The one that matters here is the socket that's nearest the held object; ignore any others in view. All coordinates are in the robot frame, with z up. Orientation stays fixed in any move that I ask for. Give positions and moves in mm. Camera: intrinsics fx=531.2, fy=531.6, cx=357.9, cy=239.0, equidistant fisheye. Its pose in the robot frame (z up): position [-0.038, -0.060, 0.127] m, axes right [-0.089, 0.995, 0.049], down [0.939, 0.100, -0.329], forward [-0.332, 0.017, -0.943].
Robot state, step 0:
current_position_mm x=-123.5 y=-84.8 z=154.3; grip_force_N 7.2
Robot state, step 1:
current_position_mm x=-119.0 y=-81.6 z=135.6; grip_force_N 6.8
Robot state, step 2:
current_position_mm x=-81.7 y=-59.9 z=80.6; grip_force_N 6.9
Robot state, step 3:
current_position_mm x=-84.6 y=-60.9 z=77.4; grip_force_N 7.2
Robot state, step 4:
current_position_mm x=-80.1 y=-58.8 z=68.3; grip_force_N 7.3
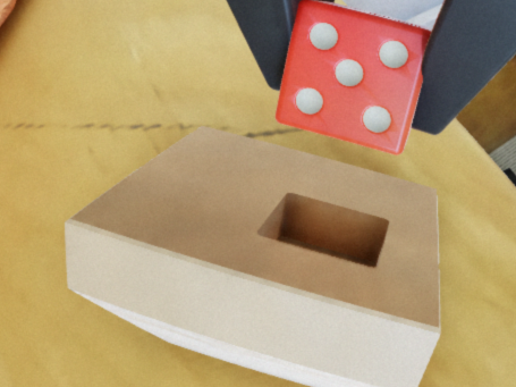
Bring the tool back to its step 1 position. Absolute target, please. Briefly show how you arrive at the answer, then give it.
Now at x=-80.1 y=-58.8 z=68.3
Move by x=-38.9 y=-22.8 z=67.3
x: -80.1 - 38.9 = -119.0
y: -58.8 - 22.8 = -81.6
z: 68.3 + 67.3 = 135.6
So: x=-119.0 y=-81.6 z=135.6
